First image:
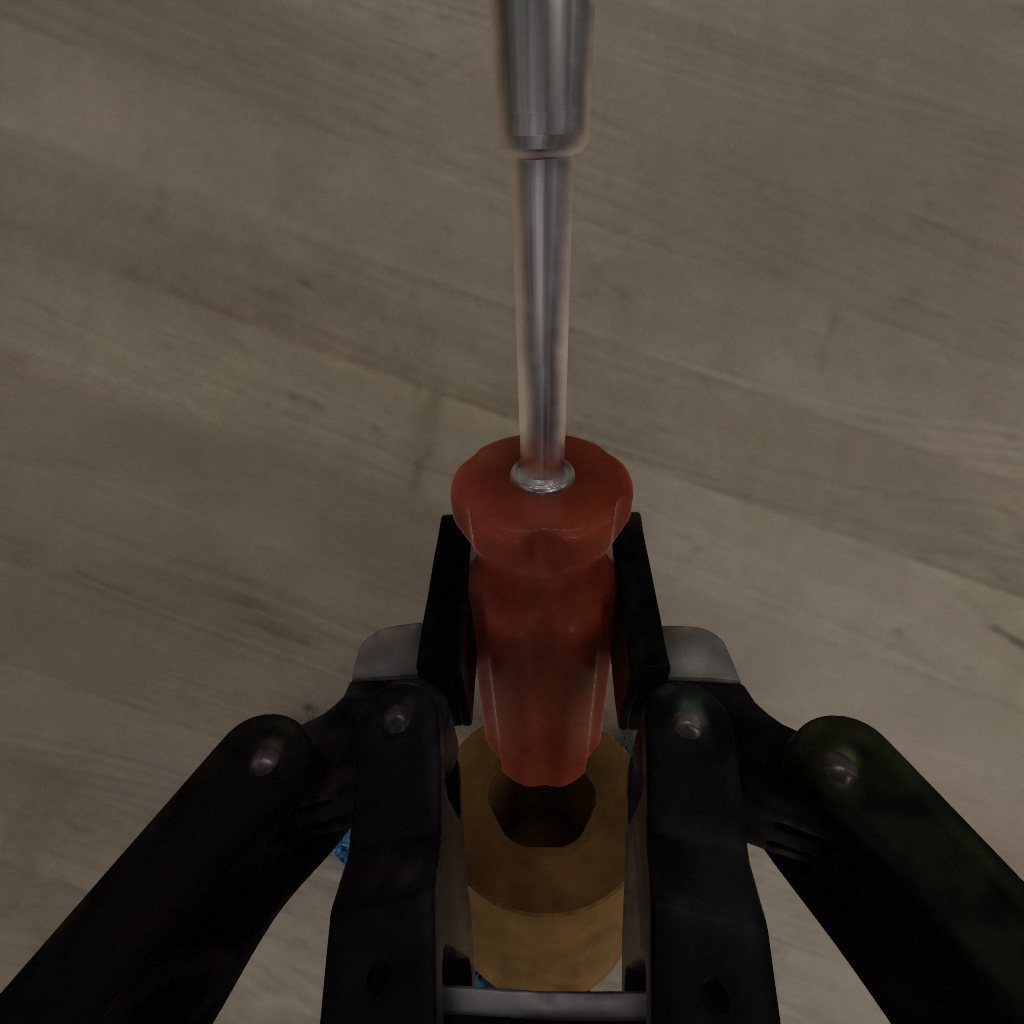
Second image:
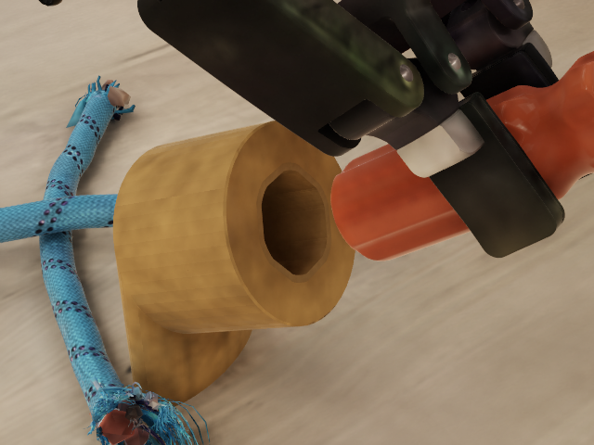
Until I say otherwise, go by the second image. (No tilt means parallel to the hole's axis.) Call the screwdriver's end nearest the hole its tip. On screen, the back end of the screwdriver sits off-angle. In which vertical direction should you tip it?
Down
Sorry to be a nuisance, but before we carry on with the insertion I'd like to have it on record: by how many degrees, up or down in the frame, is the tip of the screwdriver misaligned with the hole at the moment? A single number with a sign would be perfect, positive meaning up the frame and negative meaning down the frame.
-11°
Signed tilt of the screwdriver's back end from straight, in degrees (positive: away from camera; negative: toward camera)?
-4°
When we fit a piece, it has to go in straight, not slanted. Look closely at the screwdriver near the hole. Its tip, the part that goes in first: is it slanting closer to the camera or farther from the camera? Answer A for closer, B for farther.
B
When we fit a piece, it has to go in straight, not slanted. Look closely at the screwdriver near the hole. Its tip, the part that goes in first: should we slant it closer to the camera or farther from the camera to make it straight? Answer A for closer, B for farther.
A
